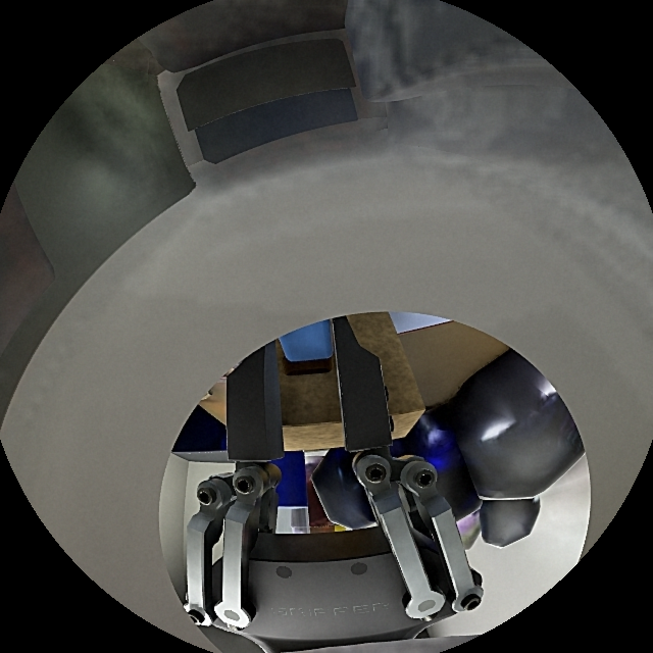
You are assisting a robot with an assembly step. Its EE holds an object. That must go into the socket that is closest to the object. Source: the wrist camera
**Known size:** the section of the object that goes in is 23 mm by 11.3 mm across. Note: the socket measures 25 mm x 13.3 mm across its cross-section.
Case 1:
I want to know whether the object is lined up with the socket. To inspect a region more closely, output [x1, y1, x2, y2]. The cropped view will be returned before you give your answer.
[250, 290, 360, 400]
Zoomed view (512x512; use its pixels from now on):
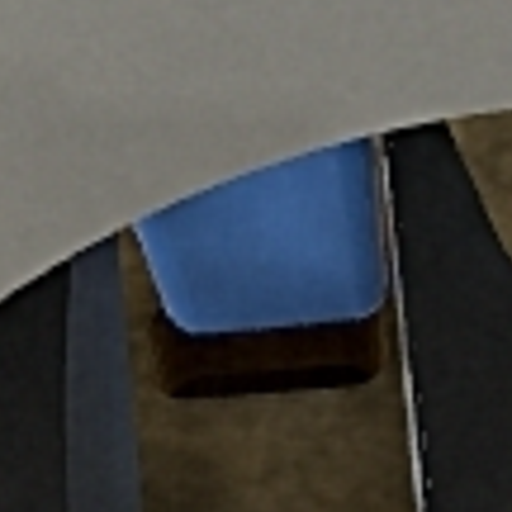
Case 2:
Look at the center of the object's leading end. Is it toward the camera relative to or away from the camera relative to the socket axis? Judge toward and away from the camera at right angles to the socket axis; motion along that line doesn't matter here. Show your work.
Leading end at (281, 296), socket at (265, 340)
Gap along the axis ≈ 1.6 mm
Pushed straight in, it lands at (282, 305)
Its miss has a component of 32.8 px away from the camera
Scale that way ≈ 7.49 px/mm
Offset = 32.8 / 7.49 = 4.4 mm
Answer: Away
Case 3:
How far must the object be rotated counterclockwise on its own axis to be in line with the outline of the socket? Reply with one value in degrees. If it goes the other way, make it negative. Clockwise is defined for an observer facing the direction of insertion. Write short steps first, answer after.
Across its leading end, its midline runs from (183, 306) to (380, 285)
Matched to the socket, that would run from (183, 308) to (380, 284)
So it's rolled about 1° clockwise
Answer: 1
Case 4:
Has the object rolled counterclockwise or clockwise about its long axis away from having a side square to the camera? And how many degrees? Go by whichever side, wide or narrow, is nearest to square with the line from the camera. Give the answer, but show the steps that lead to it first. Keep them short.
Across its leading end, its midline runs from (183, 306) to (380, 285)
Square to the camera, that would run from (184, 318) to (378, 274)
So it's rolled about 8° clockwise
Answer: 8° clockwise
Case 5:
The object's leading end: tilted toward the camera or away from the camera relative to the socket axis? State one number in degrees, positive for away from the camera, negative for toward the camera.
3
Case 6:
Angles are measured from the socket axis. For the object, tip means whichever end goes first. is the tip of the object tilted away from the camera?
yes
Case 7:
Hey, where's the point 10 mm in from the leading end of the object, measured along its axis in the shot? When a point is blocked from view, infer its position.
(267, 238)
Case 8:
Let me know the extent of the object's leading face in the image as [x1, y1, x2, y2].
[183, 254, 382, 340]
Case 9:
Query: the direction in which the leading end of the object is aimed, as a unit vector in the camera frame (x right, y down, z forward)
[0.08, 0.66, 0.75]
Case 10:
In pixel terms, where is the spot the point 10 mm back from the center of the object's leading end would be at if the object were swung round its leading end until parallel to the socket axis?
(274, 232)
